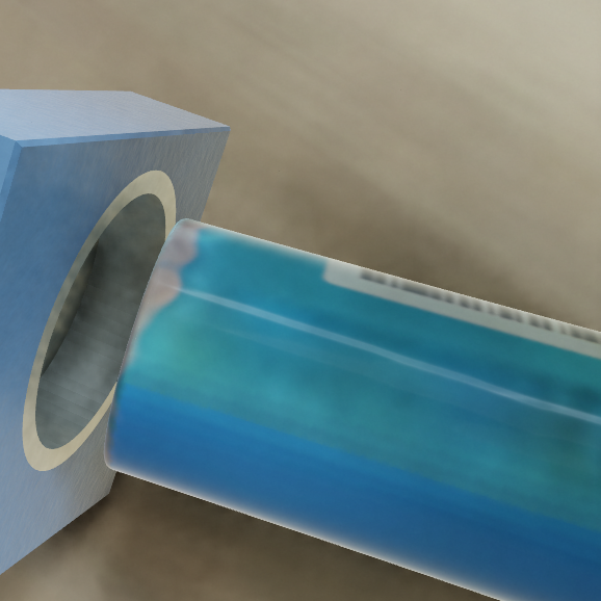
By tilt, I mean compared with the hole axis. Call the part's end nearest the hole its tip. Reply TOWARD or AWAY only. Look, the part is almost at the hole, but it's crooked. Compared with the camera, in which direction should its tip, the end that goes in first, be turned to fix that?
AWAY
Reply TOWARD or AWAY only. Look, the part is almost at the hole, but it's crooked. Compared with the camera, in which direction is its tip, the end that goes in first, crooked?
TOWARD
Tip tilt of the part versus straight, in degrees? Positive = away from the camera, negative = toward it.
-9°
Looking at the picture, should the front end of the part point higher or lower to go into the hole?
higher
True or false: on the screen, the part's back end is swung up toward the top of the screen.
True
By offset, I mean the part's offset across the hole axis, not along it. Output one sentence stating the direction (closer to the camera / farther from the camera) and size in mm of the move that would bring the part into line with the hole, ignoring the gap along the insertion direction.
Move it 1.1 mm farther from the camera.
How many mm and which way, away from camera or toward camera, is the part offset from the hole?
1.1 mm toward the camera.
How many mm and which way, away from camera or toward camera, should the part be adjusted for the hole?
1.1 mm away from the camera.
